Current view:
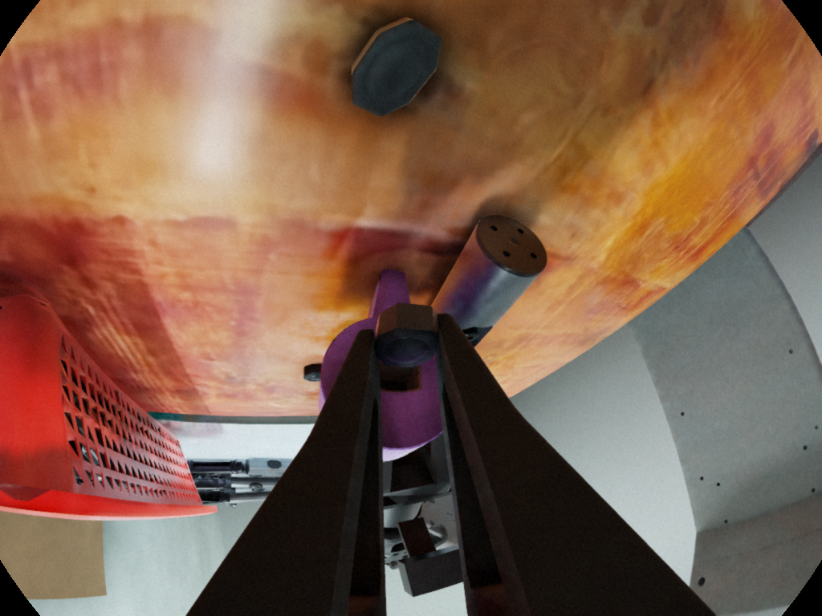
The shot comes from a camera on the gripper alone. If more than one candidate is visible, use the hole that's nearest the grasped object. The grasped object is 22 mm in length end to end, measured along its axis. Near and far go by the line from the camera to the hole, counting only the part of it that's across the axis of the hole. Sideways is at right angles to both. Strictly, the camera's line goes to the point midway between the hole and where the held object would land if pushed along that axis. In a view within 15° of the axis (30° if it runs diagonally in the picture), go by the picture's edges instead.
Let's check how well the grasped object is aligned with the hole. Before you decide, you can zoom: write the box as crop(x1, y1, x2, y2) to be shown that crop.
crop(330, 260, 480, 410)
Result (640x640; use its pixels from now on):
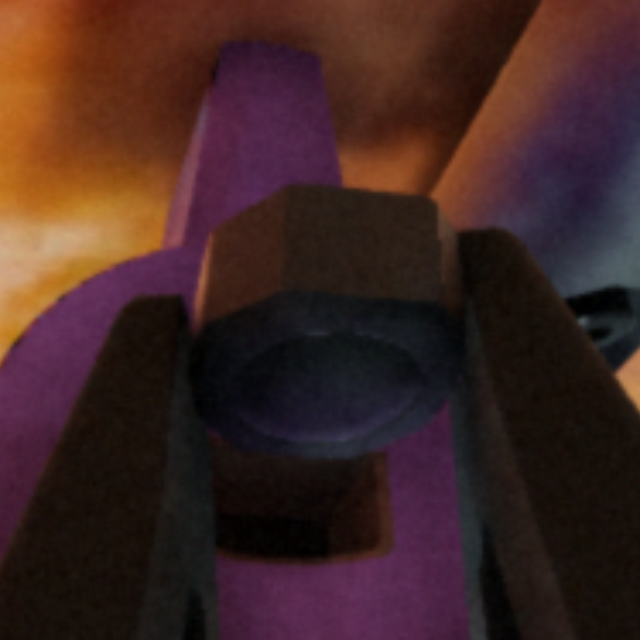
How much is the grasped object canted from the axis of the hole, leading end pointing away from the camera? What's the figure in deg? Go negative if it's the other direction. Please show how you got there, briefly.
If it were straight, the grasped object would be seen about 29° from end-on
It's seen about 23° from end-on
Its tail end leans 29 - 23 = 6° closer to the camera, so its leading end points farther from the camera
Answer: 6
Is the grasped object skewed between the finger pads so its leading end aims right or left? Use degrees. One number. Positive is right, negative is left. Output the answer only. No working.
-12
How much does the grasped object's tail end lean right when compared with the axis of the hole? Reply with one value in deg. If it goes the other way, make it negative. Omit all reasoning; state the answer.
-2
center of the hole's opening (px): (274, 502)
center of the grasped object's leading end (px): (294, 410)
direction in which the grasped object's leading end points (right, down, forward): [-0.19, 0.48, 0.86]
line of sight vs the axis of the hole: 25°
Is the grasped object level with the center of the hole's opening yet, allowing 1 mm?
no
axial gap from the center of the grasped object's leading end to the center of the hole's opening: 14.1 mm
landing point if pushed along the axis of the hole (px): (246, 493)
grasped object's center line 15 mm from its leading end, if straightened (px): (362, 291)
